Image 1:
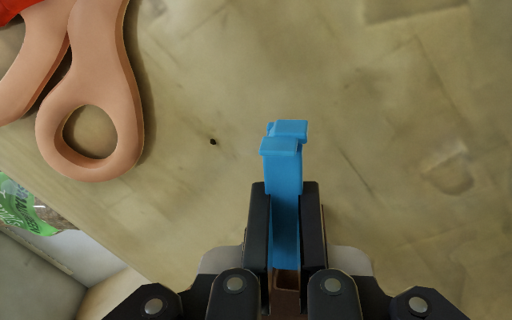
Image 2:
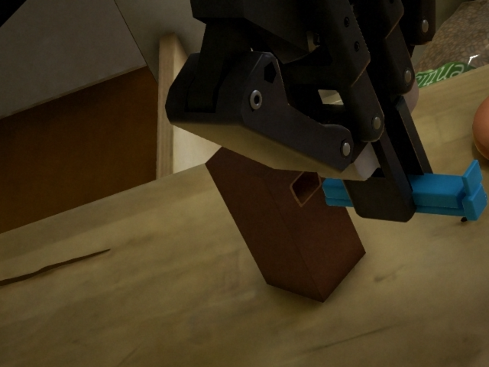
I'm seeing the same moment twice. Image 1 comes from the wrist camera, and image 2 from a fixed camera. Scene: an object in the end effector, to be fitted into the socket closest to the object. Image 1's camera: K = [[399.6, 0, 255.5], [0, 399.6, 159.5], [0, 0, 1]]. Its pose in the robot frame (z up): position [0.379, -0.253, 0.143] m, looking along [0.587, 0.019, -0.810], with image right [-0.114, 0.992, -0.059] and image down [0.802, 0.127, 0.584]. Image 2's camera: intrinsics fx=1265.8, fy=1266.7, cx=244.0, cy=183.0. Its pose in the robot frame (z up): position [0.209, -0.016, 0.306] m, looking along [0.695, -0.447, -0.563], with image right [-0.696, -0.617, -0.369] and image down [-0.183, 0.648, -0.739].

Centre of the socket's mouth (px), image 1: [292, 279]
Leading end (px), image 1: [287, 261]
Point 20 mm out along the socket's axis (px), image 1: [302, 243]
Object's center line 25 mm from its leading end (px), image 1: [285, 211]
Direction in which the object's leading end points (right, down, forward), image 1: [0.07, 0.81, 0.58]
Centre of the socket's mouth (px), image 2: [306, 184]
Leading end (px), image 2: [330, 186]
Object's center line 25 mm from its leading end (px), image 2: [392, 190]
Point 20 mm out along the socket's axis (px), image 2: [349, 194]
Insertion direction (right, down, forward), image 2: [-0.70, -0.18, 0.69]
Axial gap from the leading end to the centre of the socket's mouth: 8 mm
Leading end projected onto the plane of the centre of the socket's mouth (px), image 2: [313, 182]
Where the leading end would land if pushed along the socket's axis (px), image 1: [284, 274]
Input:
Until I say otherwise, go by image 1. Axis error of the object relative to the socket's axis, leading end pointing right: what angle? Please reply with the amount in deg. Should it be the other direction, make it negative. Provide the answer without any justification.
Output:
11
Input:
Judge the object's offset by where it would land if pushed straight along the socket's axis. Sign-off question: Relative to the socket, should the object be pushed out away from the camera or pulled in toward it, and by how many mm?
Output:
In toward the camera, 1 mm
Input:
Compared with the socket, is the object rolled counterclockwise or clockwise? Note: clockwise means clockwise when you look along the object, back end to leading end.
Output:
Clockwise
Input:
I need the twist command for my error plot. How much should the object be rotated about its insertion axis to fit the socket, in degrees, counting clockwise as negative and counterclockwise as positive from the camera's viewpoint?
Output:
6°
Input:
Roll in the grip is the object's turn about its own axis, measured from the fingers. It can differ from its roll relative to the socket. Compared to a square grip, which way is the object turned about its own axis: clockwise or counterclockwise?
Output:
Clockwise
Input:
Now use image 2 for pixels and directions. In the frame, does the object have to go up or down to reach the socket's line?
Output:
It has to go down in the frame.
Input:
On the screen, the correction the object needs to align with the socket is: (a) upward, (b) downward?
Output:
(b) downward
